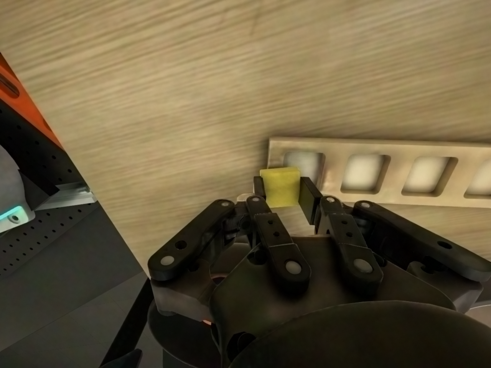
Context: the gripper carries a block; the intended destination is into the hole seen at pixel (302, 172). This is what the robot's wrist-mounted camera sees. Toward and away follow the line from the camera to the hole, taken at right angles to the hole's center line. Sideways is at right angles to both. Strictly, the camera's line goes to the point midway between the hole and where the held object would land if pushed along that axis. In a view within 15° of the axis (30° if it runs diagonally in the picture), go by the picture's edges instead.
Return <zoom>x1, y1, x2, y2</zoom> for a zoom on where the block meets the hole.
<zoom>210, 120, 380, 290</zoom>
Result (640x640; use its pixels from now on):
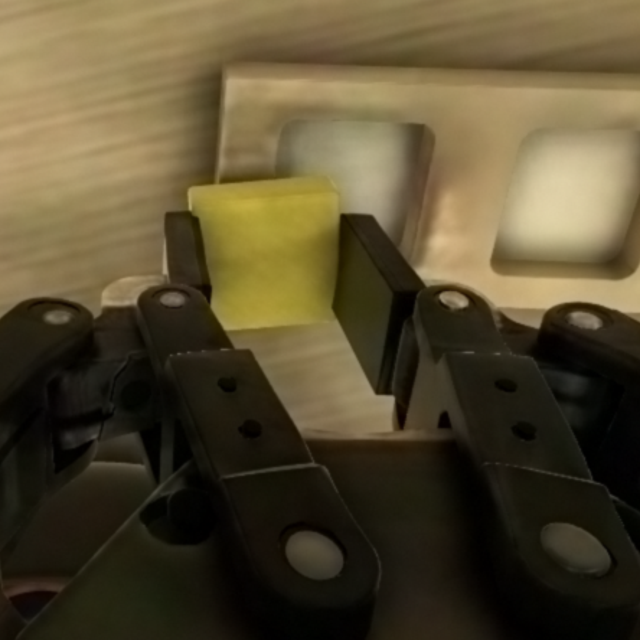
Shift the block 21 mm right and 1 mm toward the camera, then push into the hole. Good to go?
No. Swing the block's rear end 4 degrees left, pivoting on its leading end. Turn it 6 degrees clockwise, as seen from its rear end. Then make that move, and slide it straight in.
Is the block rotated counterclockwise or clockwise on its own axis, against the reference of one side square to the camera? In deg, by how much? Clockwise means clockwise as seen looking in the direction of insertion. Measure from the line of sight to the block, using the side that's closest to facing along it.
clockwise, 16 degrees
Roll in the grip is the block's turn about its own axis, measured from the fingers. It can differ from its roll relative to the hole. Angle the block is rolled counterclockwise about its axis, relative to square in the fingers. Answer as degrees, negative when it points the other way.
6
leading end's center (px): (259, 243)
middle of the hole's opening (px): (347, 198)
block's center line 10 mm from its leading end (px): (266, 264)
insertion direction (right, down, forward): [0.05, -0.46, 0.89]
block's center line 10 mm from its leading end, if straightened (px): (263, 265)
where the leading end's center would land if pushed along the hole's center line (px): (256, 230)
